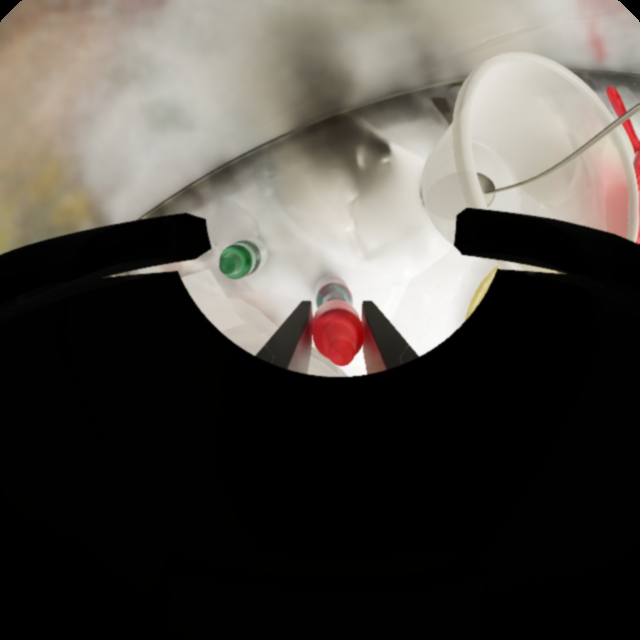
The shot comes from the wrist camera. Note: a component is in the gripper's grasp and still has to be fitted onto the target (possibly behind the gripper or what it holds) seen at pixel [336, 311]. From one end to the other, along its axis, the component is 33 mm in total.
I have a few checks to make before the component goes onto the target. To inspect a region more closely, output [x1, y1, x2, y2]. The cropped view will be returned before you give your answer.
[290, 270, 400, 380]
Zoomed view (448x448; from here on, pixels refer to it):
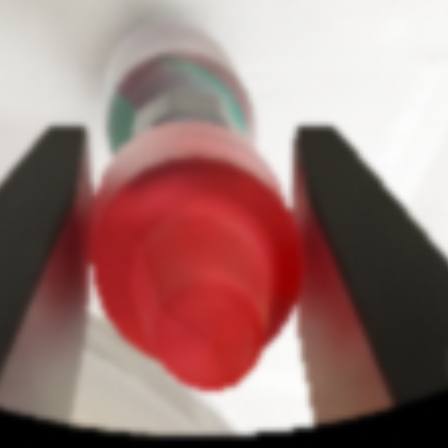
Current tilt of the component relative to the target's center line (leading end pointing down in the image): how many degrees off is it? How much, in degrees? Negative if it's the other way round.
+1
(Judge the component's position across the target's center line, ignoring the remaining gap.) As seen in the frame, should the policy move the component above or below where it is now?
Below
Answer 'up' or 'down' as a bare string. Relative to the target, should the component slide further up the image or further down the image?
down
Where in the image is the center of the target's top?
(187, 167)
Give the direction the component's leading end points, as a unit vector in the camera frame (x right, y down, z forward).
[0.04, -0.28, 0.96]
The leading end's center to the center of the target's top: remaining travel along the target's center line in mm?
39.0 mm
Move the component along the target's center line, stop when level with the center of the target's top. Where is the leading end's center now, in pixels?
(182, 131)
